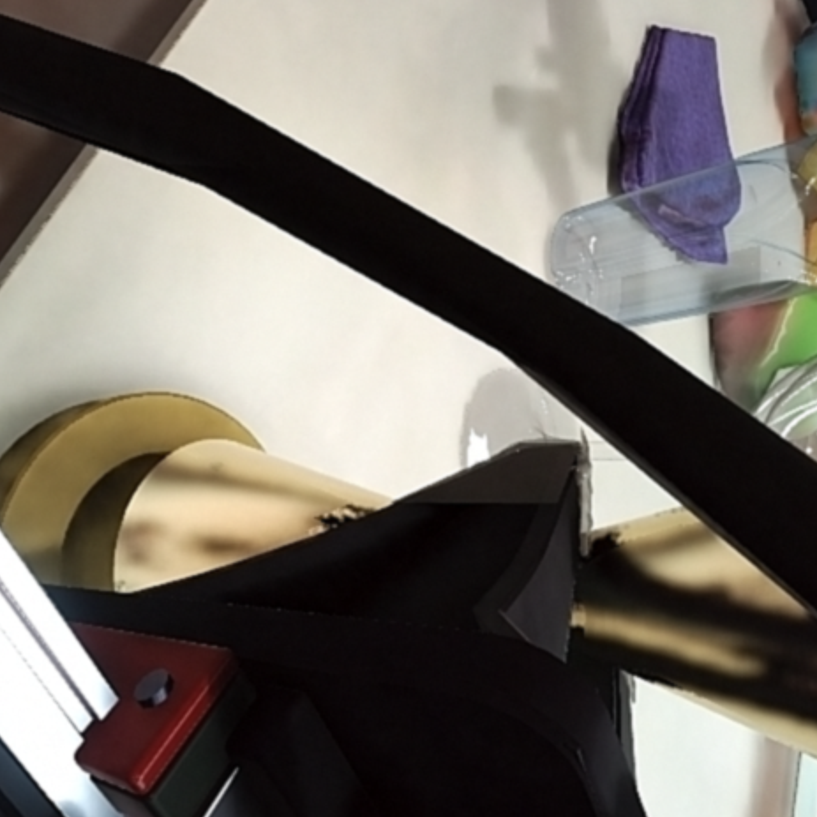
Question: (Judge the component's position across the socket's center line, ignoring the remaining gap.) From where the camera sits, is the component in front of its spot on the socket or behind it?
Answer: in front
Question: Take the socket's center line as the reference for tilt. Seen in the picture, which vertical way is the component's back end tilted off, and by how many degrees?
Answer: Up, 3°
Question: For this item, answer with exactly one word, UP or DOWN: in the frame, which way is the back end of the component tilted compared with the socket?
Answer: UP
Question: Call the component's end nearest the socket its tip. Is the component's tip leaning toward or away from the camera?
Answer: It's leaning toward the camera.
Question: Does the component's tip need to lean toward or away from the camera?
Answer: It needs to lean away from the camera.
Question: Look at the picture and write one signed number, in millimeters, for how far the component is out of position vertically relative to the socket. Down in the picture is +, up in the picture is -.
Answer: -2.0 mm
